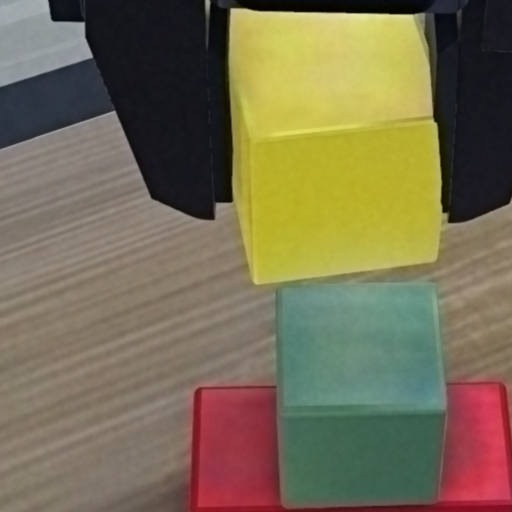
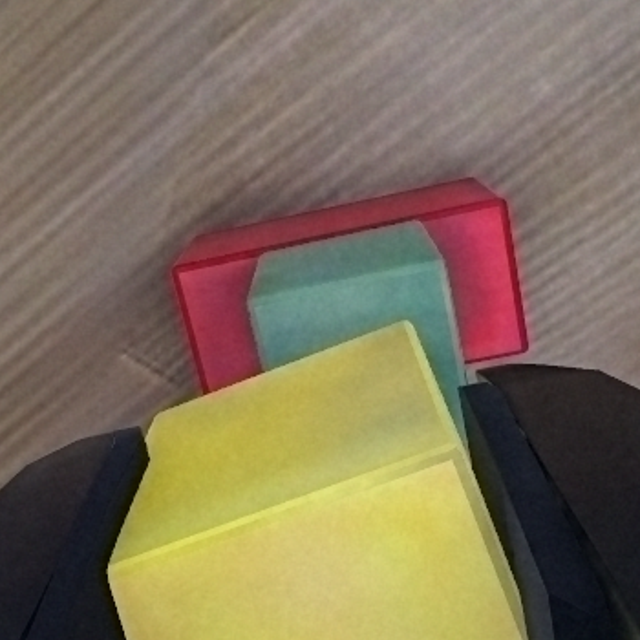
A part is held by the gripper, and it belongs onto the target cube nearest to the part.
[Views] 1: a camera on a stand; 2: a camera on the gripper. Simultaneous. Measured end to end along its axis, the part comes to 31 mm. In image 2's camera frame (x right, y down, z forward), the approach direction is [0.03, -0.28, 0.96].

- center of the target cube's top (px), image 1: (359, 343)
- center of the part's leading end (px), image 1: (328, 207)
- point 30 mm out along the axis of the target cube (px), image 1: (362, 226)
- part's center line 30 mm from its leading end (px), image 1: (332, 62)
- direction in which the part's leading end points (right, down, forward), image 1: [-0.09, 0.61, 0.79]
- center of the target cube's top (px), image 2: (364, 372)
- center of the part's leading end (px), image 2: (329, 481)
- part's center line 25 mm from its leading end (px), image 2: (337, 627)
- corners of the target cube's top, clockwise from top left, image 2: (243, 298), (445, 255), (480, 444), (289, 480)
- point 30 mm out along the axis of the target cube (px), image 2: (377, 466)
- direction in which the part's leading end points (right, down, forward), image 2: [0.01, -0.28, 0.96]
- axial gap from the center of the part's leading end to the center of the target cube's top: 33 mm
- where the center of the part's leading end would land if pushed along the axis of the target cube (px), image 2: (326, 373)
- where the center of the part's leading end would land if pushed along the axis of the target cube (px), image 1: (329, 339)
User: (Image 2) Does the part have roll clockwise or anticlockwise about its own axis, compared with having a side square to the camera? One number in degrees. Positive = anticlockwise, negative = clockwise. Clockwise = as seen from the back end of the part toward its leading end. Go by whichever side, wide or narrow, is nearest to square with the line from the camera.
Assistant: 18
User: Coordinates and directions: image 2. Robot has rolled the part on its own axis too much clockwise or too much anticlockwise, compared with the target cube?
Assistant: anticlockwise
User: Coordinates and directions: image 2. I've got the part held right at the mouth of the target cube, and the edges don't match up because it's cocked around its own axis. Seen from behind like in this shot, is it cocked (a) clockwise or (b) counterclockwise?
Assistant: b
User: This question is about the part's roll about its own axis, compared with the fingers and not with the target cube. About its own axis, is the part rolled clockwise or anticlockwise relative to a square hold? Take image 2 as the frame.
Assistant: anticlockwise
